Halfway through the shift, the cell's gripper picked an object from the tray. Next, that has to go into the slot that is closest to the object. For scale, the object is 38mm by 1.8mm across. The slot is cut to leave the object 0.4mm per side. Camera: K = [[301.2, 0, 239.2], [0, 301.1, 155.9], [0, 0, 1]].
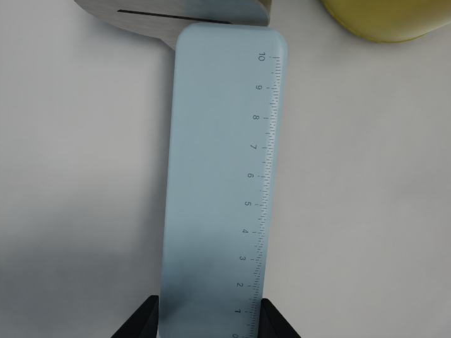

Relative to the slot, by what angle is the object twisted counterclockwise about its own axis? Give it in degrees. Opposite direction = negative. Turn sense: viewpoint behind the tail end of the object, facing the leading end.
10
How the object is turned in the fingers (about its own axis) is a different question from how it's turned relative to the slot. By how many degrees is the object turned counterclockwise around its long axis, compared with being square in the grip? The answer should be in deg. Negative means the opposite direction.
10
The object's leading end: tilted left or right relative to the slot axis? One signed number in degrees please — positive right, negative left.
1
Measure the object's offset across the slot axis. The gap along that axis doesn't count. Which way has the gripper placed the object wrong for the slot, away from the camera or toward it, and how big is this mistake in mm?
Toward the camera, 3.8 mm.
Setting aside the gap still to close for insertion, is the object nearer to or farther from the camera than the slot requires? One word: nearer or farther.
nearer
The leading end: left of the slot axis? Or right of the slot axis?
Right
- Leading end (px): x=232, y=24
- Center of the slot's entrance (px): x=176, y=17
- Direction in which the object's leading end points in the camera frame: [0.09, -0.99, -0.11]
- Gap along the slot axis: 1.2 mm
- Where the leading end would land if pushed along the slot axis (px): x=233, y=20
